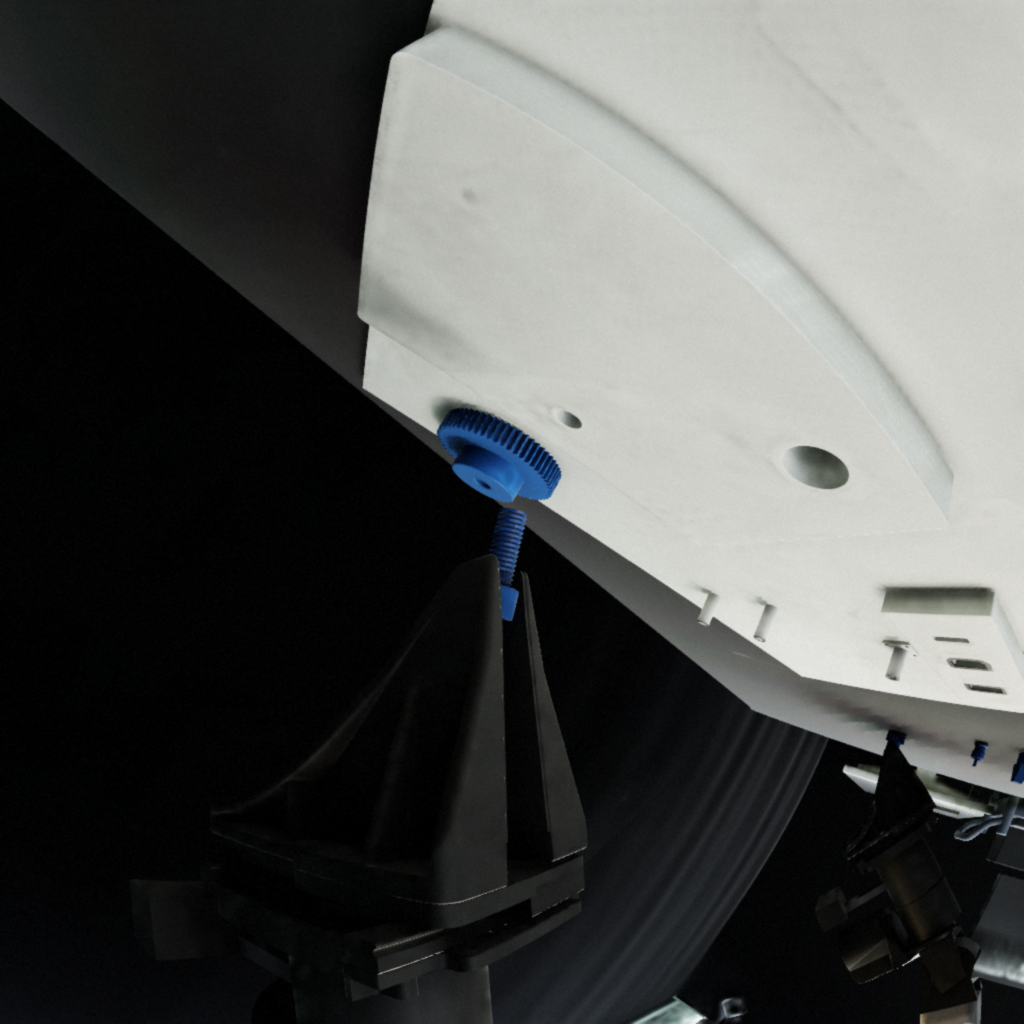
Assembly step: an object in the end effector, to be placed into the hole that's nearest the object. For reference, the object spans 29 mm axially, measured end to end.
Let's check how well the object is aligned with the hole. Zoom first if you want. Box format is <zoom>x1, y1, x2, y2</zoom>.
<zoom>430, 340, 660, 570</zoom>
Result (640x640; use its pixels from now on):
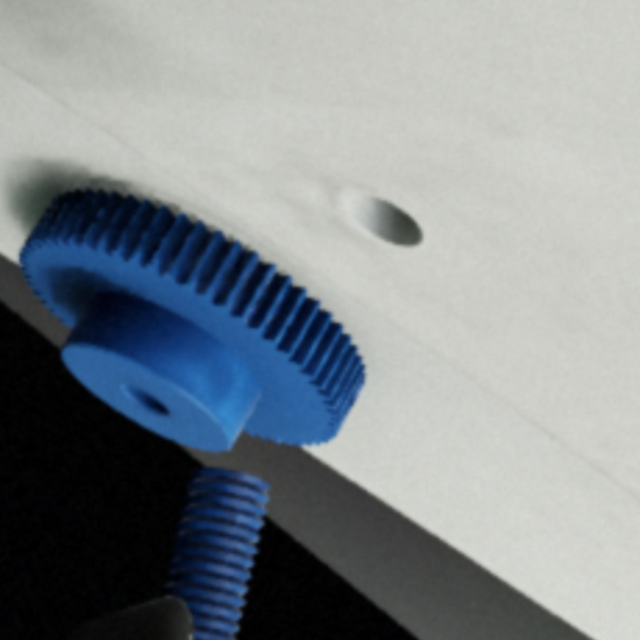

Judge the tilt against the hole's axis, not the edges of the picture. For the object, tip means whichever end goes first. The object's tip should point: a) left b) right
b

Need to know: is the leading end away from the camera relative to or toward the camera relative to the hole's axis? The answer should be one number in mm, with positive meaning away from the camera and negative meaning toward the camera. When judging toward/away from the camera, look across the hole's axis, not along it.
-4.8

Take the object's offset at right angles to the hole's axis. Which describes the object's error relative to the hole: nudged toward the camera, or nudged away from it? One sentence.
It's nudged toward the camera.

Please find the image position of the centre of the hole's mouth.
(384, 221)

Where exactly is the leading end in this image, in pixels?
(231, 480)

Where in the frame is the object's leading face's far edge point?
(226, 488)

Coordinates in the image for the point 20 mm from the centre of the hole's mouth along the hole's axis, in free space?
(299, 373)

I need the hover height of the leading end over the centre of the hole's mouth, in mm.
34.6 mm

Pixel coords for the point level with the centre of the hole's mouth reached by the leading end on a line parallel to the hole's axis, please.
(387, 200)
